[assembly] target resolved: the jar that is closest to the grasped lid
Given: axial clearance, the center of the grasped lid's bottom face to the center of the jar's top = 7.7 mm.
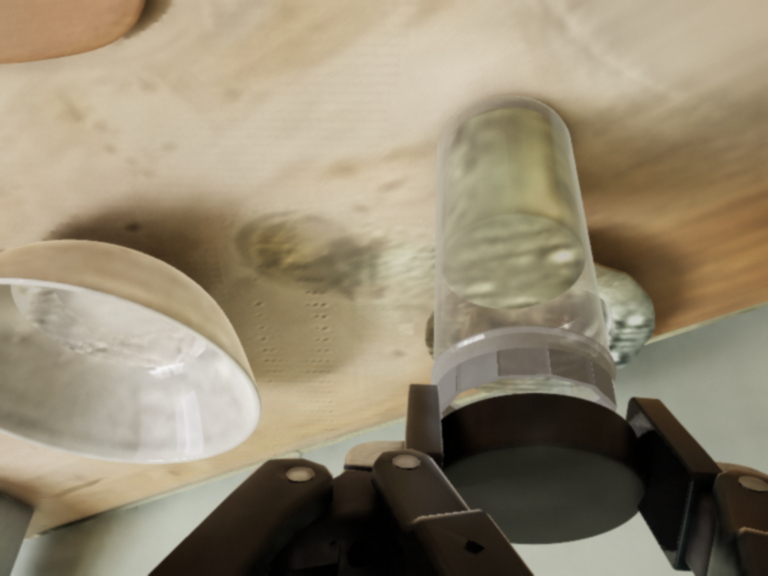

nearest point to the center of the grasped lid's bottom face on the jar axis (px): [527, 450]
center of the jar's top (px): [525, 421]
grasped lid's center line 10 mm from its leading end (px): [531, 490]
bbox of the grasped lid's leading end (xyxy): [424, 392, 637, 499]
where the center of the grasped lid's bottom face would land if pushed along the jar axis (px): [525, 422]
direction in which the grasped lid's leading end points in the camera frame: [0.07, -0.73, 0.68]
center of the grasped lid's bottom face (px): [528, 451]

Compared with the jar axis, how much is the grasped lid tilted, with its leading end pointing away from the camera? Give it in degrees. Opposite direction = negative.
5

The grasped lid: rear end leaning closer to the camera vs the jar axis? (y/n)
yes
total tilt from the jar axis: 5 degrees
